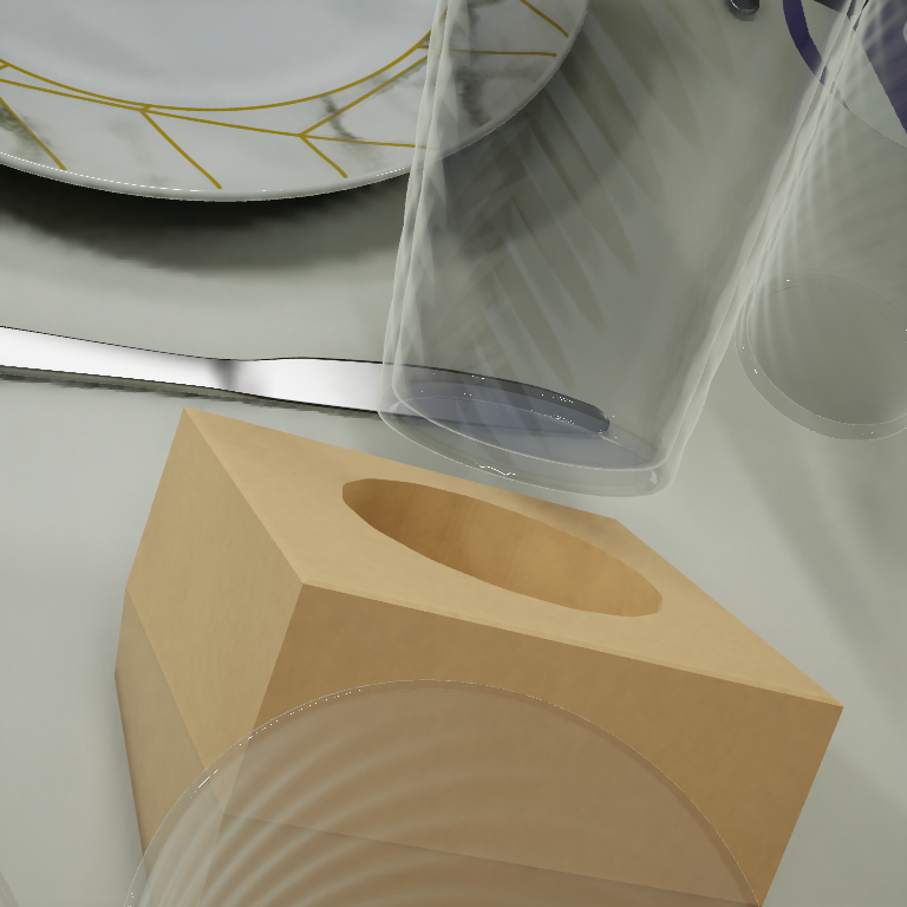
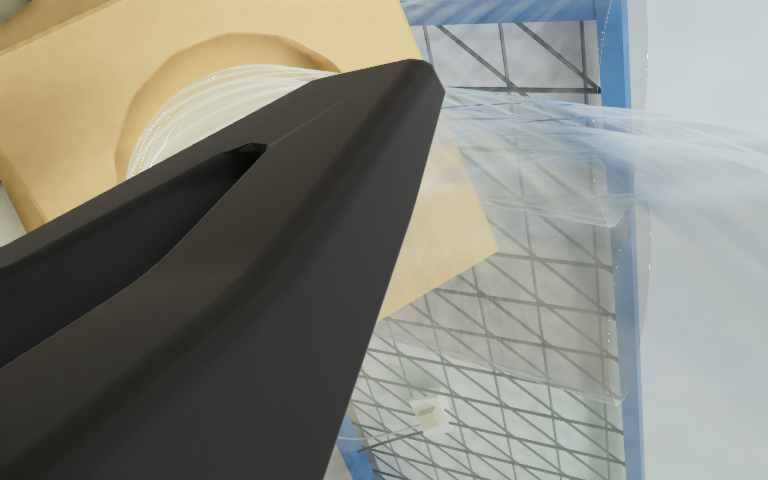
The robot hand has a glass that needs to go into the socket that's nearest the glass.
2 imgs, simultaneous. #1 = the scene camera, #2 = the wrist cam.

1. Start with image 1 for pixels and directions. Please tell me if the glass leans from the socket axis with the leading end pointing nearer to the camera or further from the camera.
further

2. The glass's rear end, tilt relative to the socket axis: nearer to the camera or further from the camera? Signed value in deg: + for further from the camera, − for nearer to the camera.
-4

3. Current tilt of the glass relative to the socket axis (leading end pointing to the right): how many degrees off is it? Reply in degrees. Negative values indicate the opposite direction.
5

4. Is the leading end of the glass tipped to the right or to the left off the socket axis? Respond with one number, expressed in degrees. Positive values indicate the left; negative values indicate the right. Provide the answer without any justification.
-5

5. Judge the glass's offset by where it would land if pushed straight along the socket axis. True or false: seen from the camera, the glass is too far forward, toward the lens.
False

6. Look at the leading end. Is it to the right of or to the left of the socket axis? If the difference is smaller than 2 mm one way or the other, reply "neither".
left

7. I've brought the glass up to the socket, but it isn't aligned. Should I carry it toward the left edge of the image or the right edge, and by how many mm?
The right edge, 2.8 mm
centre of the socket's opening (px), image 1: (502,544)
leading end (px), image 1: (523,444)
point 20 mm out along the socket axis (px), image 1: (539,445)
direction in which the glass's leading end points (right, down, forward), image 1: [-0.24, 0.94, 0.25]
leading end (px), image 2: (259,195)
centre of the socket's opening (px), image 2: (253,168)
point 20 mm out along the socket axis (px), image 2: (270,183)
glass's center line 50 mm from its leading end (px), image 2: (339,279)
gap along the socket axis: 18.7 mm
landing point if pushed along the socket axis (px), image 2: (245,179)
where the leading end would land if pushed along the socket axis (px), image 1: (489,536)

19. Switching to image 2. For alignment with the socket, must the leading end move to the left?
no

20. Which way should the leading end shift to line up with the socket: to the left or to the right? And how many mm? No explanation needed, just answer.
right, 2.2 mm

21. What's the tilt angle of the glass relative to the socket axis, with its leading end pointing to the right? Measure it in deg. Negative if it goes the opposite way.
-4

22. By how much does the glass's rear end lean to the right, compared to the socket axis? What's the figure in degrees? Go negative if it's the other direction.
4
